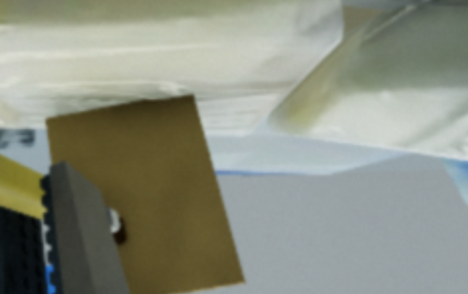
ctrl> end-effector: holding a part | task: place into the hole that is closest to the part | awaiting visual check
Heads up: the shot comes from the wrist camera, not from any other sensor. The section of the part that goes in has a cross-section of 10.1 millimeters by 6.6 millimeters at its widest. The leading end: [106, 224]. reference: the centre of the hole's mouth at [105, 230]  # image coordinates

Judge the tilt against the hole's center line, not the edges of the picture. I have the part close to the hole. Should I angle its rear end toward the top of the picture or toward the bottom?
Bottom
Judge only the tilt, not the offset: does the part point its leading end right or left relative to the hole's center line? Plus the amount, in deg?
right, 19°
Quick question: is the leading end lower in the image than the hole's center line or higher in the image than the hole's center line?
higher
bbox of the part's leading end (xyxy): [90, 209, 122, 239]
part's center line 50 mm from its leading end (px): [24, 190]
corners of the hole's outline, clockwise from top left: [83, 219], [121, 212], [127, 242], [88, 249]
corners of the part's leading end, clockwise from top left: [90, 218], [117, 209], [122, 230], [94, 239]
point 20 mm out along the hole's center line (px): [101, 228]
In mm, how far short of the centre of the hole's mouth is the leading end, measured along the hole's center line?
Can't tell exactly from nearly end-on: about 0 to 17 mm. A side view would help.
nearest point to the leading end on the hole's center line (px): [103, 229]
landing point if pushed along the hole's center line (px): [108, 225]
